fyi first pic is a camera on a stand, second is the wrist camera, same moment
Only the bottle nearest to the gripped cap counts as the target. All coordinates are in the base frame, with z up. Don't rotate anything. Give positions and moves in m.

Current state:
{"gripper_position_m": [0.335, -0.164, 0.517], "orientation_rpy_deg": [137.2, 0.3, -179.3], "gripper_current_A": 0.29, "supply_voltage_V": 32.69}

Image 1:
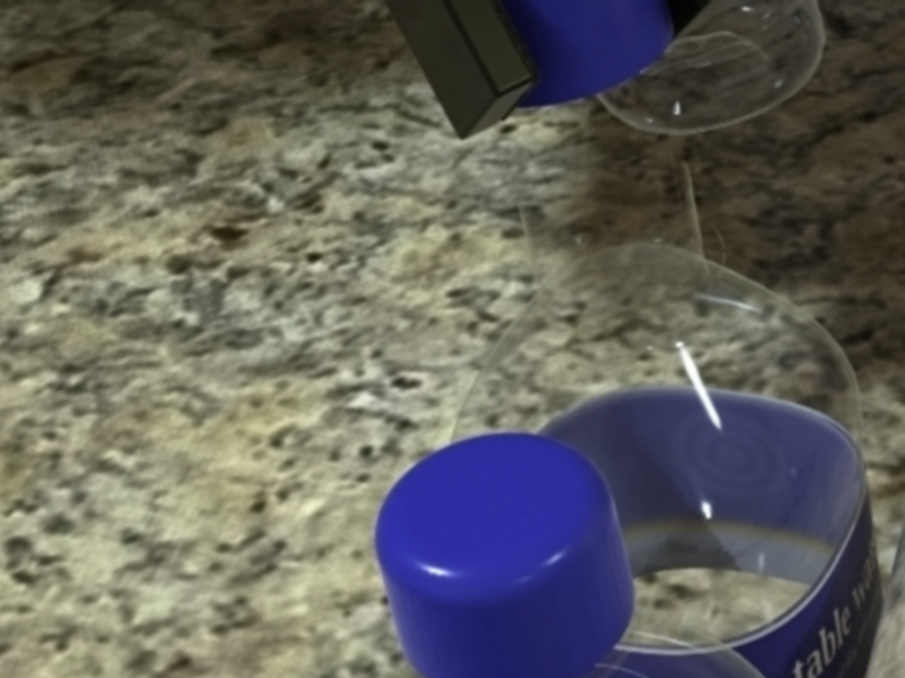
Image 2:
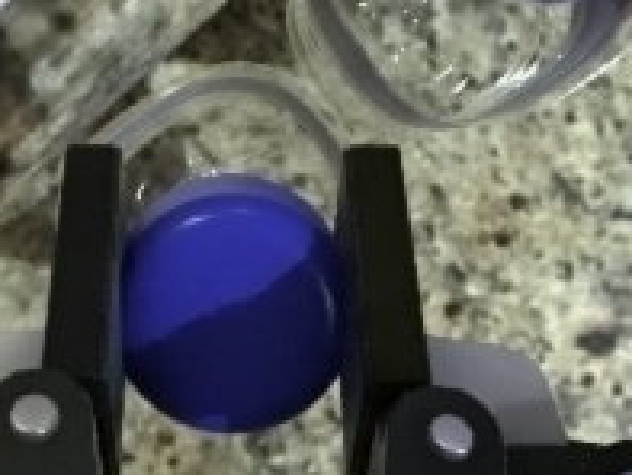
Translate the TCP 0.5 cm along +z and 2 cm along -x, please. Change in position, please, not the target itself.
[-0.020, 0.000, 0.005]
